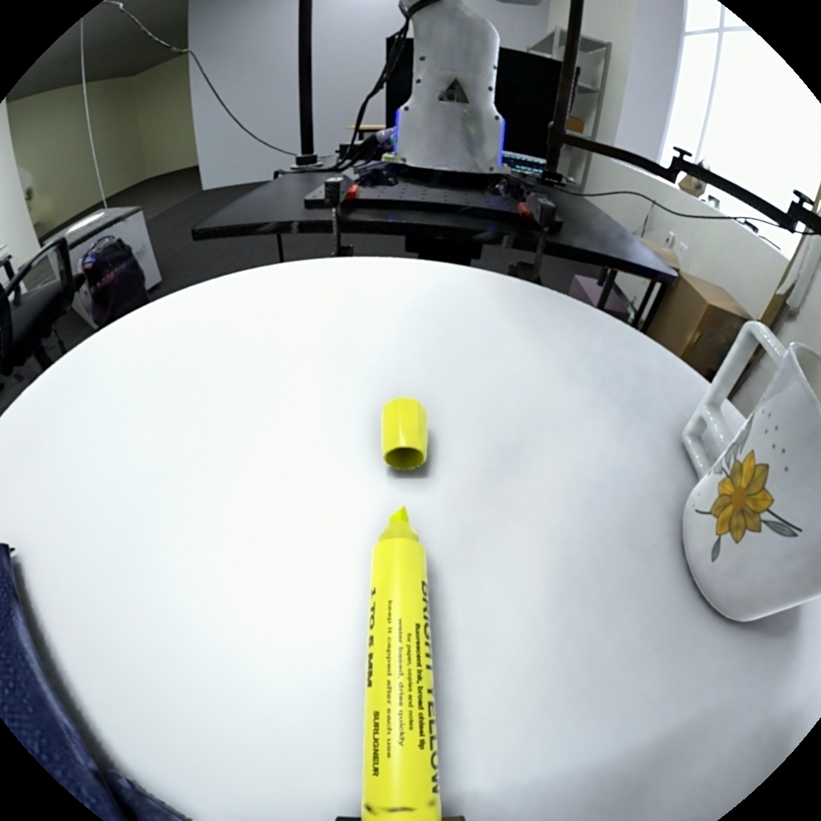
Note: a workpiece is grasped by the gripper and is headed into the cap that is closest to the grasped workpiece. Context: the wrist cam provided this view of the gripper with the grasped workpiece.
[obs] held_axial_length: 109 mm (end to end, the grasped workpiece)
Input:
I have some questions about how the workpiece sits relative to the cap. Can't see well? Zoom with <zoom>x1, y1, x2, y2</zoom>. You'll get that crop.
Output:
<zoom>300, 380, 530, 610</zoom>
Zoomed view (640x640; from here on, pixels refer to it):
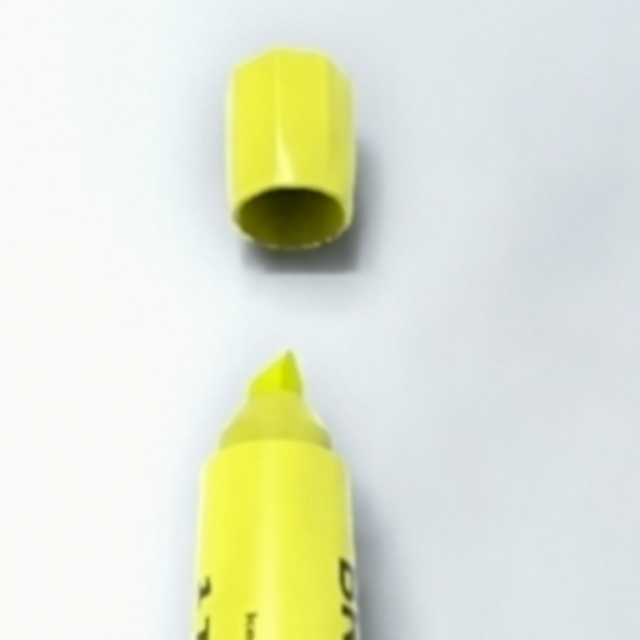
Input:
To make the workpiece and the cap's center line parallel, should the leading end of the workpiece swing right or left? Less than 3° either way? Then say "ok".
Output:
ok
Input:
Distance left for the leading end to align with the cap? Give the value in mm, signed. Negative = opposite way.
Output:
-2
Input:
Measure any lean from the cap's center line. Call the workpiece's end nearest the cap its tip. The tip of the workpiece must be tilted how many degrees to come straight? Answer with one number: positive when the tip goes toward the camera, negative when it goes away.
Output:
+9°
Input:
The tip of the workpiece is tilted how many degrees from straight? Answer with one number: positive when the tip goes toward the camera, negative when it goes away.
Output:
-9°
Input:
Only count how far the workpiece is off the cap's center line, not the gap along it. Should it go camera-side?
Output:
No.
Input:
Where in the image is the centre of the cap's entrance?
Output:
(291, 218)
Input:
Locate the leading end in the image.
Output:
(278, 356)
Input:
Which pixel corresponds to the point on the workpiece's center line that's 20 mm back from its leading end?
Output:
(279, 506)
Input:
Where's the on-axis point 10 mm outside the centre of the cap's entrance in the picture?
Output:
(292, 282)
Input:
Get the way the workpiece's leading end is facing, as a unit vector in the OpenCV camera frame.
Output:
[-0.02, -0.63, 0.78]
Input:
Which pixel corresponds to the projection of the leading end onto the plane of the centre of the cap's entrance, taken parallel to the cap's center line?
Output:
(277, 199)
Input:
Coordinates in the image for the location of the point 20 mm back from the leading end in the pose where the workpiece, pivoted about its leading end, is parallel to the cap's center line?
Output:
(281, 517)
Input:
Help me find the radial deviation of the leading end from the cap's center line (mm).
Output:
5
